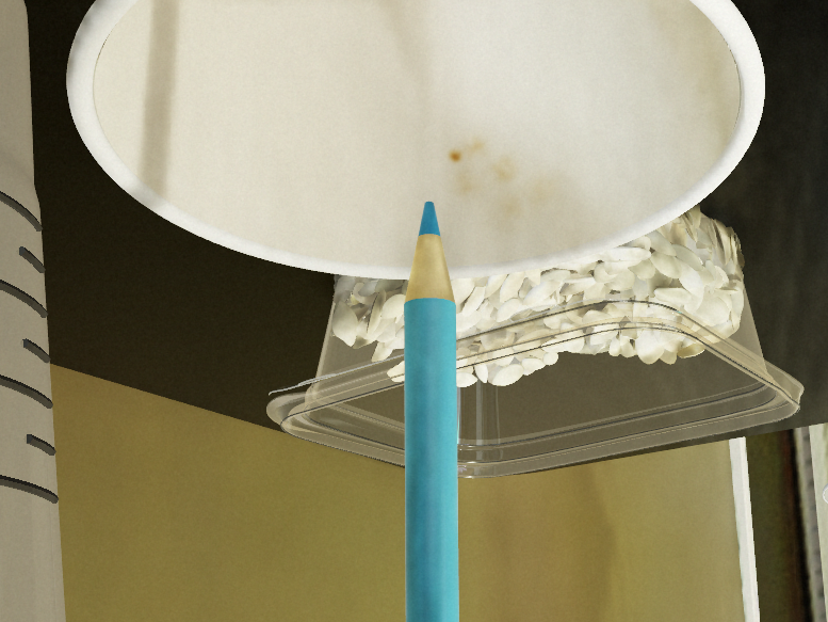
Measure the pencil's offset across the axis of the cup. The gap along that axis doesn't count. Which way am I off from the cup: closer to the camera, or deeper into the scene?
Deeper into the scene.
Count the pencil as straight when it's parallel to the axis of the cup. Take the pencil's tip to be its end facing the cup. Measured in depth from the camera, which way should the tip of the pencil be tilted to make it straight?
Away from the camera
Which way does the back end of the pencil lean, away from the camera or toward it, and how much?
Away from the camera, 6 degrees.
